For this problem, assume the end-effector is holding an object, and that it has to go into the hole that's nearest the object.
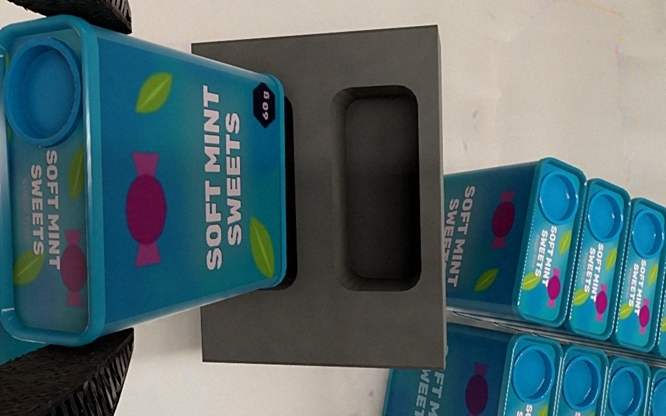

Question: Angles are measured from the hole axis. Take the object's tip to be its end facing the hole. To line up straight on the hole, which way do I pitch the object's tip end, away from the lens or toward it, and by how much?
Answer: Away from the lens, 13°
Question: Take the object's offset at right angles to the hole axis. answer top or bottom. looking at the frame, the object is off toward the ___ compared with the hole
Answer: top
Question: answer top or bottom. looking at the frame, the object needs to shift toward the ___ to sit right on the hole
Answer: bottom
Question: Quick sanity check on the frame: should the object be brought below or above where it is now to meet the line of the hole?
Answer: Below
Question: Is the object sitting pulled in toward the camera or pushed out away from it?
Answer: Pulled in toward the camera, 3.9 mm.
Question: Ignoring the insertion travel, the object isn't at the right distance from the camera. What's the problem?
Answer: It's too close to the camera.
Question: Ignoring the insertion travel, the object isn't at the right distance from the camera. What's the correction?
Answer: Move it farther from the camera.
